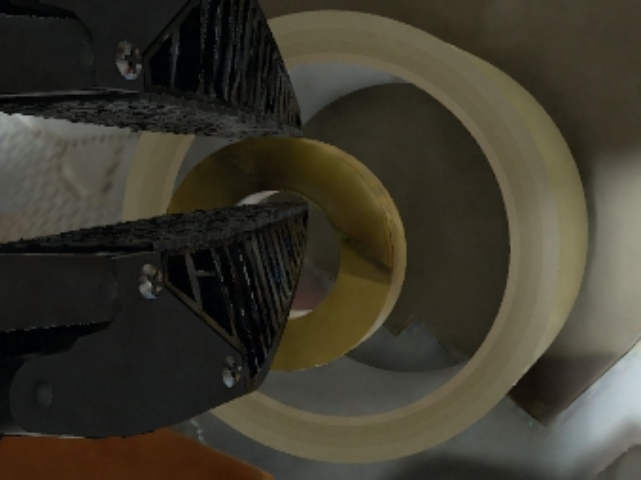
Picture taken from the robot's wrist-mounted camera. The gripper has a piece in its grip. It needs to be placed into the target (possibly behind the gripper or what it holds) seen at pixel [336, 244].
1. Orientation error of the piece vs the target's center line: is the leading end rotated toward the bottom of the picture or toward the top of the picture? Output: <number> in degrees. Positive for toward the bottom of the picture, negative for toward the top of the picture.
-1

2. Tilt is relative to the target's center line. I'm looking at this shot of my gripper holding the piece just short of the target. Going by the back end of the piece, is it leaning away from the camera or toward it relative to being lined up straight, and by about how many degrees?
Toward the camera, 4°

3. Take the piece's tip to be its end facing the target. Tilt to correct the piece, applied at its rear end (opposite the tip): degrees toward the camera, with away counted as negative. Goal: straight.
-4°

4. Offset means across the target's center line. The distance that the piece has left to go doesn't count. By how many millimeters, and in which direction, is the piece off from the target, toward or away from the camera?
7.0 mm away from the camera

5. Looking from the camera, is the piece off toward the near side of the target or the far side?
Far side
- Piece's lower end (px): (296, 250)
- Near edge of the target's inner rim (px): (507, 210)
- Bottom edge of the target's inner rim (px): (375, 415)
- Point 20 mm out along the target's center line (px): (296, 252)
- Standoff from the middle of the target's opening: 4.1 mm
